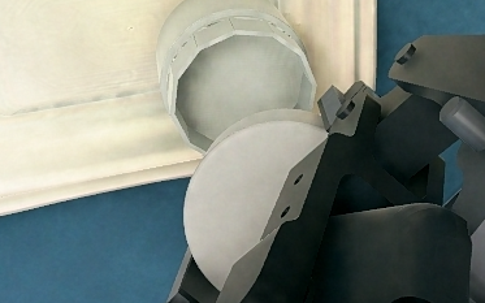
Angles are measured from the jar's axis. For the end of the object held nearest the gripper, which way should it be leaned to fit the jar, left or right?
right
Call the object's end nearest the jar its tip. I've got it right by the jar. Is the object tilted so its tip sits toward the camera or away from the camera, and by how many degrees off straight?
Tip away from the camera, 20°
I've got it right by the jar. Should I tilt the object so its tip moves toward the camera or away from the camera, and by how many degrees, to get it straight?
Tip toward the camera, 20°
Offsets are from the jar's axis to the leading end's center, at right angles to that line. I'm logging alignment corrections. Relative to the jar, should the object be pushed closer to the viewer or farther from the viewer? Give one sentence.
It should be pushed closer to the viewer.
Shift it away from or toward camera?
Toward
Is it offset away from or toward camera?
Away
